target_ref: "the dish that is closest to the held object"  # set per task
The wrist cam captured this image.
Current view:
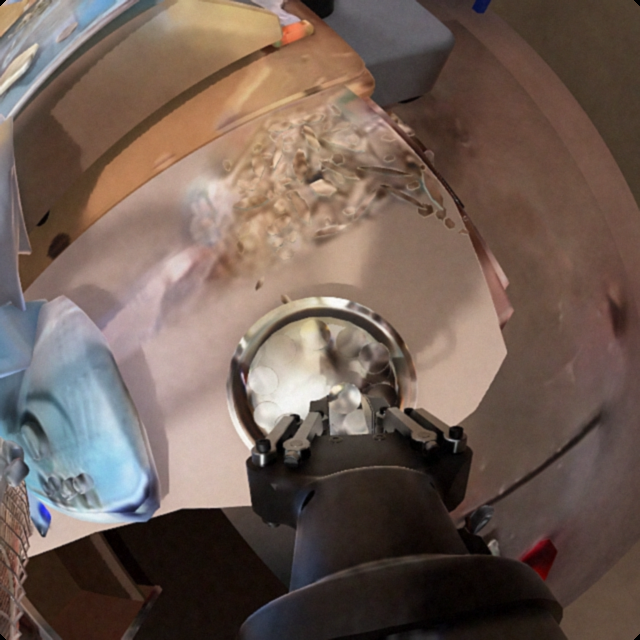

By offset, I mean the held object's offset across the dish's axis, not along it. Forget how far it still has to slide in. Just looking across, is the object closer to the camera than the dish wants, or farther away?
farther away
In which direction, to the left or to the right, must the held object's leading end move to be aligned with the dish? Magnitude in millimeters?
16.3 mm left
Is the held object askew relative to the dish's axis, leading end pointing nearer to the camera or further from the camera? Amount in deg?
Unclear from this view: somewhere between 15 deg nearer and 13 deg further. I'd look again from closer, or from another side.
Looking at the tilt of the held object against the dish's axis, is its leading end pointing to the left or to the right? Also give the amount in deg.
Can't tell exactly from this view: probably between 7 deg left and 22 deg right. I'd look again from closer, or from another side.
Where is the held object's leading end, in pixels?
(344, 398)
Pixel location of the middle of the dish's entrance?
(322, 396)
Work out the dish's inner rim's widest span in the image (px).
179
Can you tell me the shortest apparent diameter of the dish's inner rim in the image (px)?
171
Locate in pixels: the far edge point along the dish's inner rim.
(336, 474)
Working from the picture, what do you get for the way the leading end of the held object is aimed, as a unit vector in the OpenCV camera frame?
[0.00, -0.06, 1.00]
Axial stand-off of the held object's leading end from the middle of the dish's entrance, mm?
Can't tell exactly from nearly end-on: roughly 0 to 8 mm. A side view would settle it.
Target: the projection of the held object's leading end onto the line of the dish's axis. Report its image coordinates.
(322, 396)
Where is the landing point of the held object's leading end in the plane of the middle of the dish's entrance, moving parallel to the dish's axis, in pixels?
(344, 397)
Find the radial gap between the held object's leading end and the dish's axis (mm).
16.8
